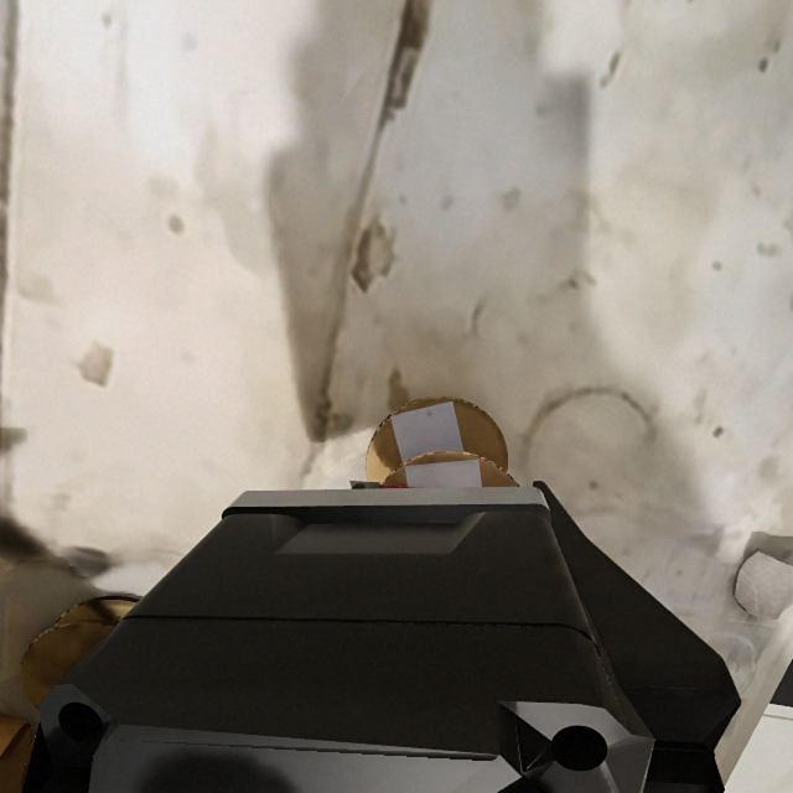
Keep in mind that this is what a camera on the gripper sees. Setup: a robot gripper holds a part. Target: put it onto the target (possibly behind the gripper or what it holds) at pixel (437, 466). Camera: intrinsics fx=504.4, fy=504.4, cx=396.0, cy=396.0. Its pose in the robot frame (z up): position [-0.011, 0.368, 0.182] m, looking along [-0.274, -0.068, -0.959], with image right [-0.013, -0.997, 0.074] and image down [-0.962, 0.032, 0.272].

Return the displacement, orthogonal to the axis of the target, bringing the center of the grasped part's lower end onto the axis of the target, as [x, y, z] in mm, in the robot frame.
[9.7, -0.7, 0.0]
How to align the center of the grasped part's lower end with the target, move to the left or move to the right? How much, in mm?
Right, 3.7 mm
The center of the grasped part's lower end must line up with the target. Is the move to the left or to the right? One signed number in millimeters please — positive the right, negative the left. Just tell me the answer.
3.7
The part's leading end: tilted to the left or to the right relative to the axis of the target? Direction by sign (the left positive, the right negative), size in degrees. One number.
-8
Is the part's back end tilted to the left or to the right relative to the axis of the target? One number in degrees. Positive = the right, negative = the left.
-8
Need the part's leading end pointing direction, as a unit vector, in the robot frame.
[-0.16, -0.20, -0.97]
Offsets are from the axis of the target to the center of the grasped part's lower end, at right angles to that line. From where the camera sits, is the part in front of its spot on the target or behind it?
behind
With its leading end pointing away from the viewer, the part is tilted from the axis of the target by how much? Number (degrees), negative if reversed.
13
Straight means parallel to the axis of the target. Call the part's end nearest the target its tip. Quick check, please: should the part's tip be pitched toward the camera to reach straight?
Yes
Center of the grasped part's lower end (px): (450, 532)
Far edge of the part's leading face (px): (474, 610)
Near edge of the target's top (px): (414, 401)
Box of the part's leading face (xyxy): [367, 450, 536, 612]
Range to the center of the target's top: 19.8 cm
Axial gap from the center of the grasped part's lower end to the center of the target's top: 32.0 mm
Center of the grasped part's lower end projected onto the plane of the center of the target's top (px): (435, 489)
